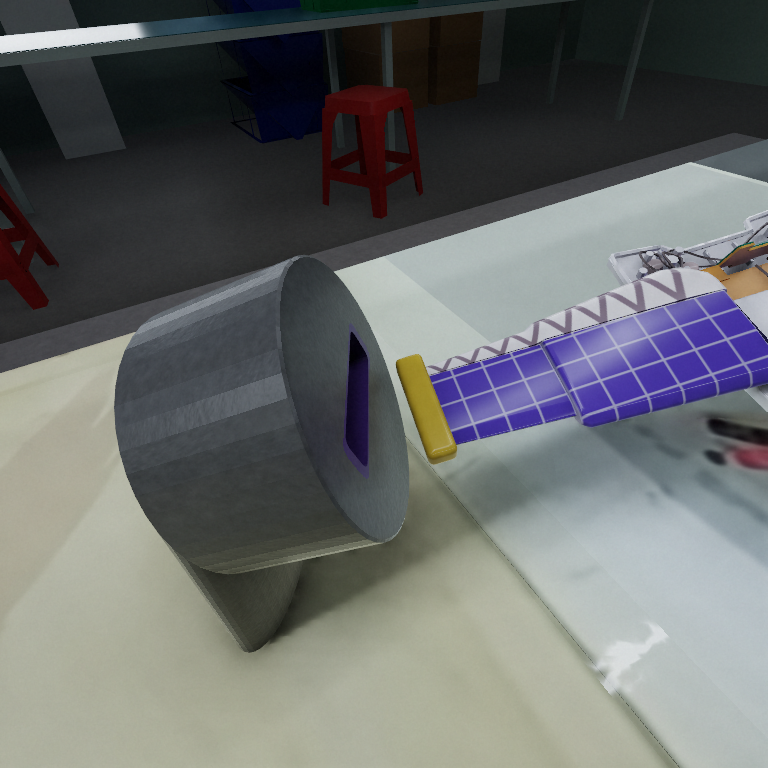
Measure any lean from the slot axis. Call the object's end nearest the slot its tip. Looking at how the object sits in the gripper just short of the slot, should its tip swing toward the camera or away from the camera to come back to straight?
Its tip should swing 17.5° away from the camera.

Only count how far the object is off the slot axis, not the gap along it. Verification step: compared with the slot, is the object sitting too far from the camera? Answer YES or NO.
YES

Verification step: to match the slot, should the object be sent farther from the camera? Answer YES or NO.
NO

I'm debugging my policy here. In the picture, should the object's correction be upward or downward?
Upward
